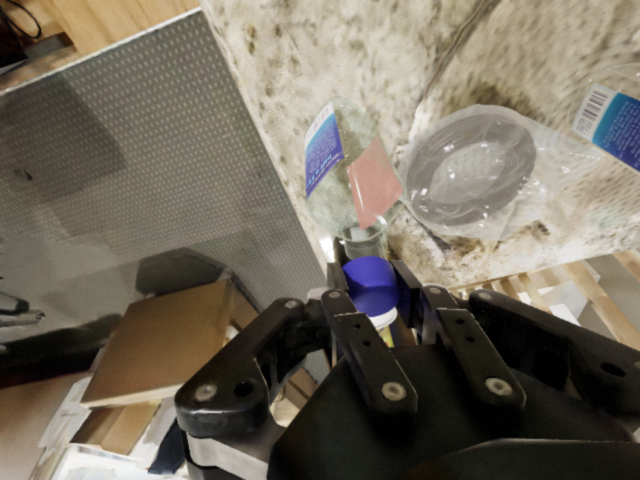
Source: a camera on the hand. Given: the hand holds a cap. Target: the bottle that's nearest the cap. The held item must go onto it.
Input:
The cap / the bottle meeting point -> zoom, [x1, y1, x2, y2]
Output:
[310, 200, 420, 310]
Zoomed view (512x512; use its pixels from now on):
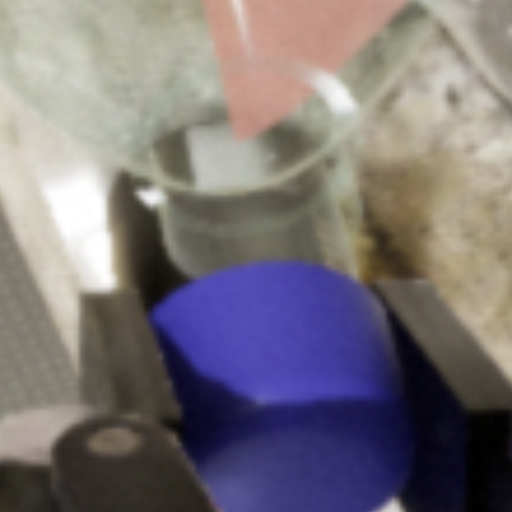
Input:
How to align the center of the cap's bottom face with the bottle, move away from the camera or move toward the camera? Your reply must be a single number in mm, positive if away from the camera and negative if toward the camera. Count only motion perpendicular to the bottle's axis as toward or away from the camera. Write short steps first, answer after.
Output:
Leading end at (258, 347), bottle at (262, 225)
Gap along the axis ≈ 17.0 mm
Pushed straight on, it lands at (237, 247)
Its miss has a component of 16.2 px away from the camera
Scale that way ≈ 5.37 px/mm
Offset = 16.2 / 5.37 = 3.0 mm
Final answer: -3.0
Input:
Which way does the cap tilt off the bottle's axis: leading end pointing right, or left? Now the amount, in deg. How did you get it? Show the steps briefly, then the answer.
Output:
Leading end at (258, 347)
20 mm back along its center line: (288, 488)
If it were straight, that would be at (287, 486)
The difference has a component of 0.6 px right
At about 9.14 px/mm, that's 0.6 / 9.14 = 0.1 mm
Its tail end leans asin(0.1 / 20) = 0° that way
Final answer: 0°
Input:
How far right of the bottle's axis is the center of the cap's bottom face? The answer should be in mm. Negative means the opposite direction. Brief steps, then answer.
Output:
Leading end at (258, 347), bottle at (262, 225)
Gap along the axis ≈ 17.0 mm
Pushed straight on, it lands at (237, 247)
Its miss has a component of 29.8 px left
Scale that way ≈ 7.83 px/mm
Offset = 29.8 / 7.83 = 3.8 mm
Final answer: -3.8
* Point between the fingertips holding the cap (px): (250, 356)
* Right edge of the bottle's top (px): (362, 203)
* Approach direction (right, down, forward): [-0.05, -0.68, 0.73]
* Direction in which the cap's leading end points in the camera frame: [-0.06, -0.69, 0.72]
